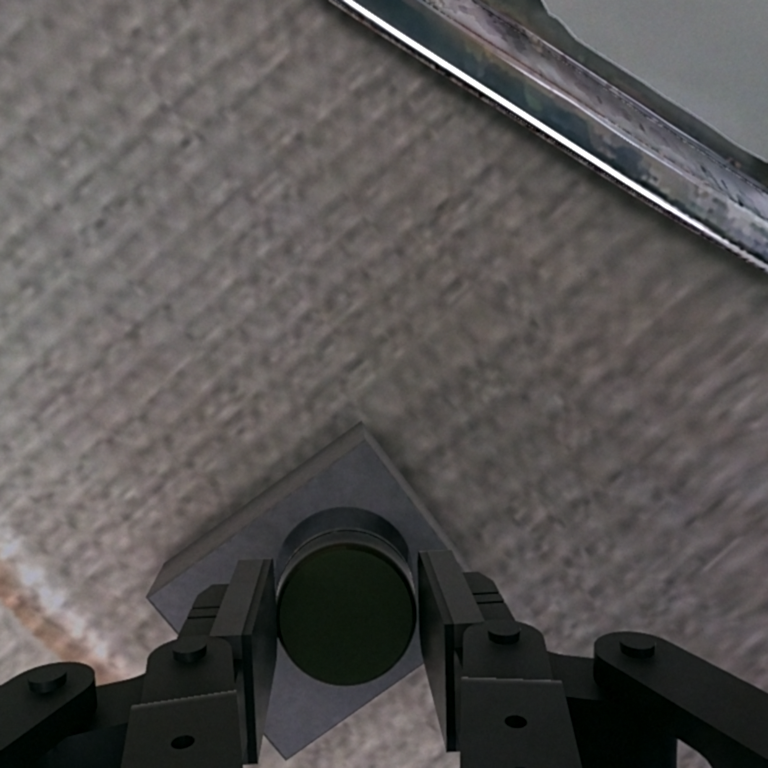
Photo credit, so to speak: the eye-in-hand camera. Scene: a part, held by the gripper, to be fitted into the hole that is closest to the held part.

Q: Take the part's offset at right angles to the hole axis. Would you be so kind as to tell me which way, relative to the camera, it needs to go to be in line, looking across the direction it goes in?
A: Away from the camera
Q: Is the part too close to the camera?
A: Yes.
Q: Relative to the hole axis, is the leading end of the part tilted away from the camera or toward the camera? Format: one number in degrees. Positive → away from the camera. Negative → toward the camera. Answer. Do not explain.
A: 11.4
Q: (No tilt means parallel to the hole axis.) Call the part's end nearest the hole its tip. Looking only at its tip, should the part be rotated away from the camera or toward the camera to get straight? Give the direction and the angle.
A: Toward the camera, 11.4°
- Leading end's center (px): [346, 595]
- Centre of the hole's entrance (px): [344, 572]
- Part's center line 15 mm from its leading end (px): [346, 612]
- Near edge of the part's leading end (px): [342, 526]
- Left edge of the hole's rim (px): [275, 577]
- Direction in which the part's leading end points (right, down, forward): [-0.05, 0.04, 1.00]
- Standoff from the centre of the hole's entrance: 20 mm
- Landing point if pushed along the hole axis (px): [344, 561]
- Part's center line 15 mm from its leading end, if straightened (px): [348, 625]
